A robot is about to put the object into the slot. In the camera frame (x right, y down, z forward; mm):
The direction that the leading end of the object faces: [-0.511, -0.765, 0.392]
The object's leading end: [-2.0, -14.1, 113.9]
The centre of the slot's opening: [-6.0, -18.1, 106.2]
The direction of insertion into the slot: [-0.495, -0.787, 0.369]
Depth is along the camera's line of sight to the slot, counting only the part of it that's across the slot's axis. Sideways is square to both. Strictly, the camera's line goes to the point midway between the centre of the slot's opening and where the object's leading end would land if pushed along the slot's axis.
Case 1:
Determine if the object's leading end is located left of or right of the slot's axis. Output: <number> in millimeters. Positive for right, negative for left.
0.7
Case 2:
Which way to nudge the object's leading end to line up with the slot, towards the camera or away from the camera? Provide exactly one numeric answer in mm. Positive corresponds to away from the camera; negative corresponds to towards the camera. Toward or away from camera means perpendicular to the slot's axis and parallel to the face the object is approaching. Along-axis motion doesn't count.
-9.2
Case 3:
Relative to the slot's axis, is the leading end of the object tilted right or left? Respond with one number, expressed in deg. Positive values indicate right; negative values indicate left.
-2
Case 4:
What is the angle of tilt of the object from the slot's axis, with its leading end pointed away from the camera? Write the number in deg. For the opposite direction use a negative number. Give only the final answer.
1
